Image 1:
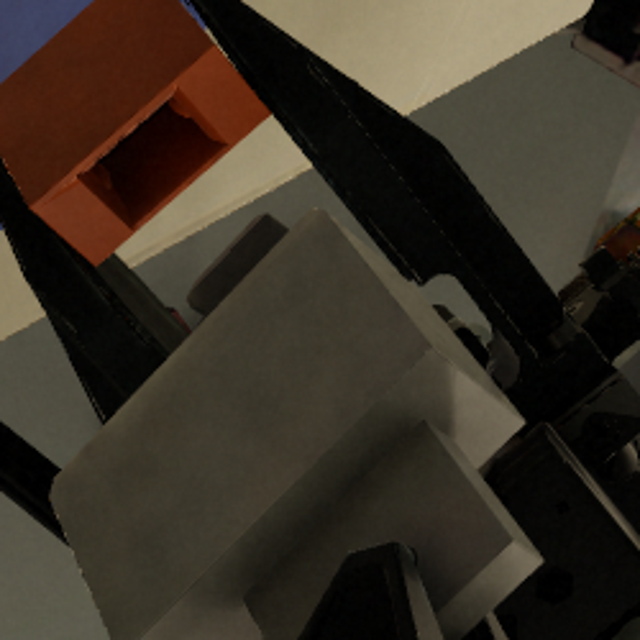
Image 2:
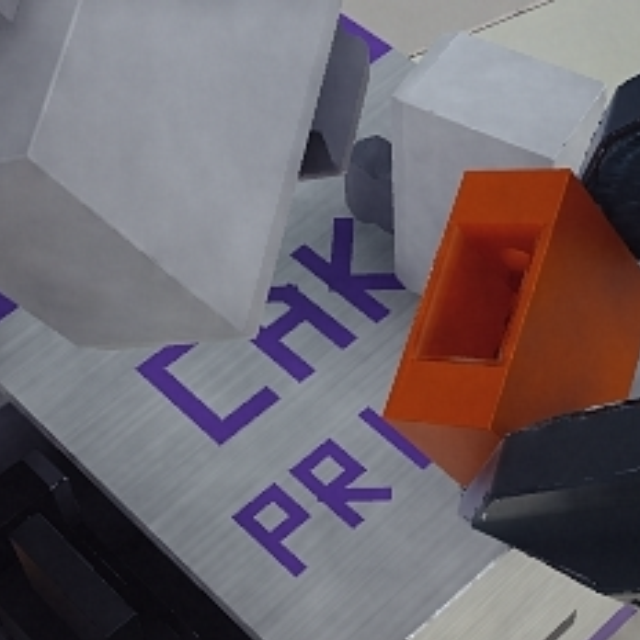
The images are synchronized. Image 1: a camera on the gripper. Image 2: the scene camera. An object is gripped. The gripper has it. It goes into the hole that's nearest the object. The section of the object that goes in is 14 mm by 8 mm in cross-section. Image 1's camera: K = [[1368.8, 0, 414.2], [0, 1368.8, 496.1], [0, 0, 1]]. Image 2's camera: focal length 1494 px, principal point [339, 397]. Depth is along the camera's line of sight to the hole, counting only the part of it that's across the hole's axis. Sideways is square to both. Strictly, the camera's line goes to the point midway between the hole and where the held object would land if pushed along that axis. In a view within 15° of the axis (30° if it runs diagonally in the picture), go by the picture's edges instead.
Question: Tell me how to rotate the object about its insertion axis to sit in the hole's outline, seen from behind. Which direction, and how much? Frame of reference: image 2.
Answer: Clockwise, 7 degrees
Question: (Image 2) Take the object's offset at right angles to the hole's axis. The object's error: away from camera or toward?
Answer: Away from the camera.
